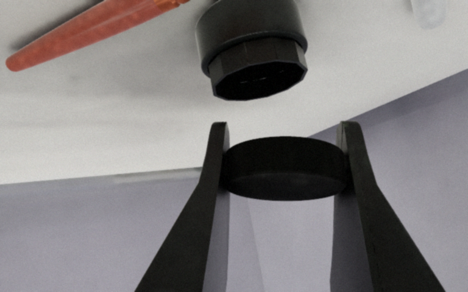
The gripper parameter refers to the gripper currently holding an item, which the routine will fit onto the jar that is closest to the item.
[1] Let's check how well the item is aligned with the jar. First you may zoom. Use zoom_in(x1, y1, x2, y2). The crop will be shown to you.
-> zoom_in(160, 40, 350, 230)
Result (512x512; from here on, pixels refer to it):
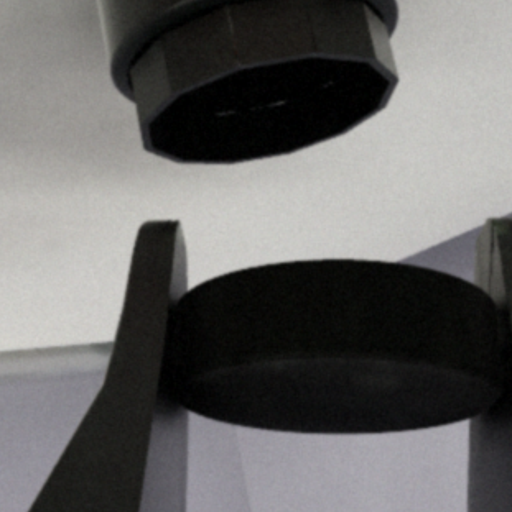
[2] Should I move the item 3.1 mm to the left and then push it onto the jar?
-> Not yet. Tilt the item's back end 11.0° to the right and 11.1° away from the viewer, pivoting on its leading end. Then make that move, and guide it straight on.
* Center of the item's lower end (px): (331, 317)
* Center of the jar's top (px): (267, 115)
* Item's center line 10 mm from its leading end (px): (332, 381)
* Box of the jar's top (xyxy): [140, 52, 396, 164]
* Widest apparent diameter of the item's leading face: 321 px
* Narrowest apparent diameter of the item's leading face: 105 px
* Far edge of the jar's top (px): (277, 156)
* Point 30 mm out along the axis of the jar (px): (306, 298)
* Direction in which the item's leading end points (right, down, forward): [0.04, -0.93, 0.35]
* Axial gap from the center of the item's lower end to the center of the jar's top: 33.5 mm
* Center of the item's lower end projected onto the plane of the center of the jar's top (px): (286, 111)
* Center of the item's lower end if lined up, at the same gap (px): (310, 321)
